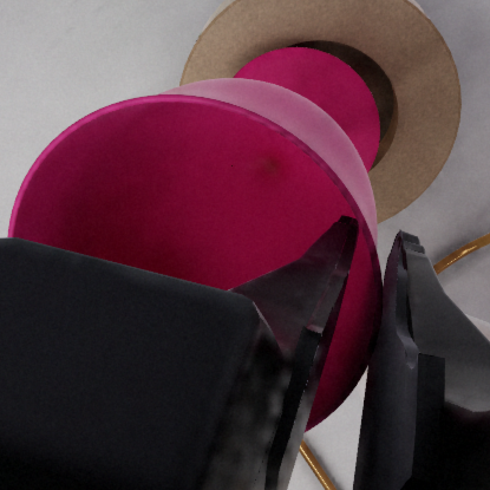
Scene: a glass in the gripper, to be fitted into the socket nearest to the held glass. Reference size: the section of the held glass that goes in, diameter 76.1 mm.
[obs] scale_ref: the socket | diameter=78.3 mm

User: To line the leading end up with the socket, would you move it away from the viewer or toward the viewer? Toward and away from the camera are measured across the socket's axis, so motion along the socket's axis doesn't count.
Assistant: away
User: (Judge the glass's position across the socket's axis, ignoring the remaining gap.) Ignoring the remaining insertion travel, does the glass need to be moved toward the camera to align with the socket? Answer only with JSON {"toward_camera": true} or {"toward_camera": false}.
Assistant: {"toward_camera": false}
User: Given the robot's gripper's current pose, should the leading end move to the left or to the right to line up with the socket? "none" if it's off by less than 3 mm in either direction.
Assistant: right
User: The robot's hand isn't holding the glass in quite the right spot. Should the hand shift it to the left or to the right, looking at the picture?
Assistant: It should shift it to the right.
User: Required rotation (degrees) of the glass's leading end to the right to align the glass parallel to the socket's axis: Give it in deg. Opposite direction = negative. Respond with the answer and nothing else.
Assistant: -8
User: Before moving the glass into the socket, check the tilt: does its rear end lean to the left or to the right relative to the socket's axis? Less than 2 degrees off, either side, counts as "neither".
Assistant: left
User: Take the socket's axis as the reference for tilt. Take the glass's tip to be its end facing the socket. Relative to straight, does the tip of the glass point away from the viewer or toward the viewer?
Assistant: away
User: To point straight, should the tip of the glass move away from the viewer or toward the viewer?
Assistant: toward
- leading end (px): (296, 130)
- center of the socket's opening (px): (316, 119)
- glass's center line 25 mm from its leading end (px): (287, 142)
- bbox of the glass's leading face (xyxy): [216, 46, 380, 208]
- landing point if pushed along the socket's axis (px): (296, 115)
